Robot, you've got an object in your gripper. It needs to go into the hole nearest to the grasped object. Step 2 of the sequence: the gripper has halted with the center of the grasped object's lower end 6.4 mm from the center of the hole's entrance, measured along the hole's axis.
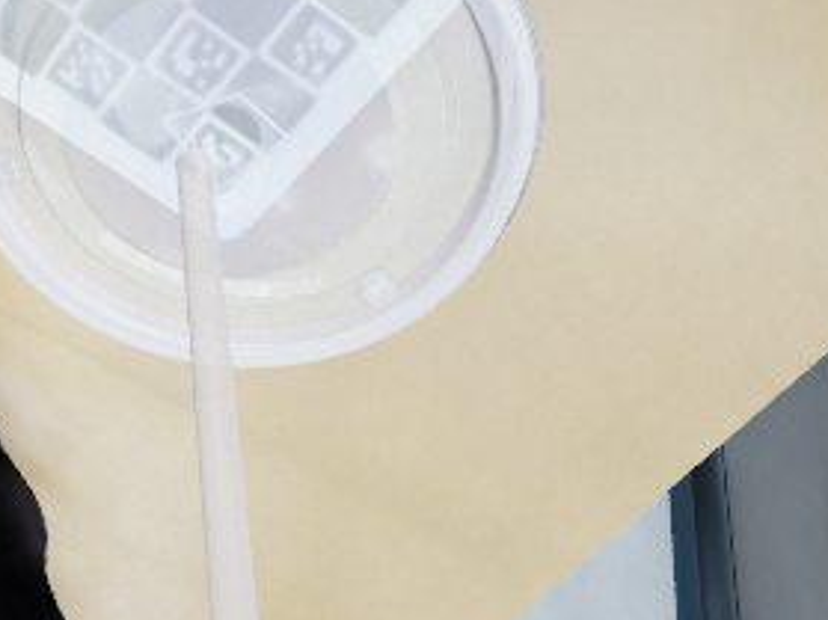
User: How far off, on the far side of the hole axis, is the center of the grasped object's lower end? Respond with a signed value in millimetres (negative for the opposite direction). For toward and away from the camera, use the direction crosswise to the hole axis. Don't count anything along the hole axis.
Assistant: 1.1
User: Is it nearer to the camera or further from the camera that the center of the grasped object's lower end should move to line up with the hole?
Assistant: Nearer
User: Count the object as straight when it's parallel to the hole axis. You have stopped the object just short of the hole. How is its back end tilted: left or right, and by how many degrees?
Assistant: Right, 11°
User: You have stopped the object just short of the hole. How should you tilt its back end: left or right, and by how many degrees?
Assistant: Left, 11°
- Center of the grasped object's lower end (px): (193, 162)
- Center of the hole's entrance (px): (219, 141)
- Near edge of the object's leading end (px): (197, 147)
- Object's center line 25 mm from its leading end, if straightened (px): (170, 249)
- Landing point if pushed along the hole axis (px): (198, 142)
